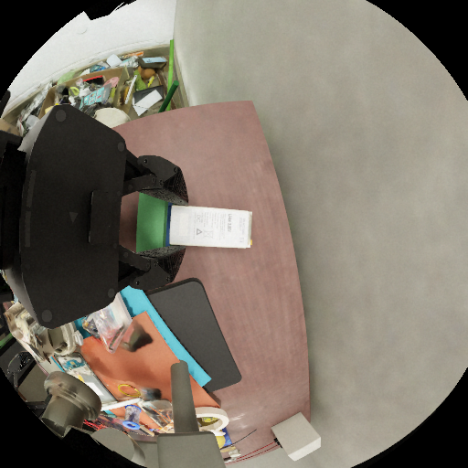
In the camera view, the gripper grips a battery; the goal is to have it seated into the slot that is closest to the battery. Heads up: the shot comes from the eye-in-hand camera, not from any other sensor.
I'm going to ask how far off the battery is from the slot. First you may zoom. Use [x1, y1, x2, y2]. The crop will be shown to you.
[130, 150, 290, 310]
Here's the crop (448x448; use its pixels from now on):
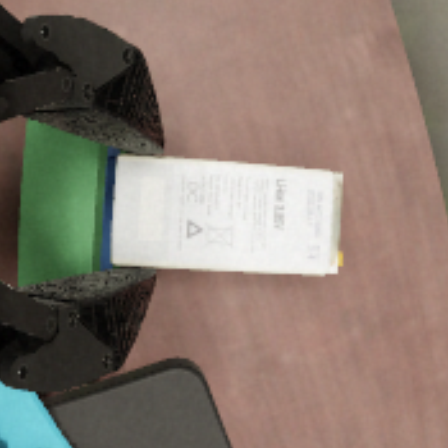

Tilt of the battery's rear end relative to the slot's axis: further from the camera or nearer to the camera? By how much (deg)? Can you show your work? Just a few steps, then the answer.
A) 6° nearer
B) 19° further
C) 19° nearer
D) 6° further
If it were straight, the battery would be seen about 65° from end-on
It's seen about 84° from end-on
Its rear end leans 84 - 65 = 19° further from the camera, so its leading end points nearer to the camera
Answer: B

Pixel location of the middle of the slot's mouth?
x=109, y=215

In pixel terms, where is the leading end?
x=113, y=209

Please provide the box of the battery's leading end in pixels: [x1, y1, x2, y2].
[109, 153, 118, 264]

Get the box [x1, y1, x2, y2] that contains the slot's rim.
[101, 154, 118, 277]

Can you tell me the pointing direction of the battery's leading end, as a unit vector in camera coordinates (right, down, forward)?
[-0.97, -0.06, -0.25]

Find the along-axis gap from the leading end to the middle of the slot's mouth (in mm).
5.0 mm

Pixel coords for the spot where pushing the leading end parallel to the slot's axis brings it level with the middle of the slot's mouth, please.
x=102, y=208
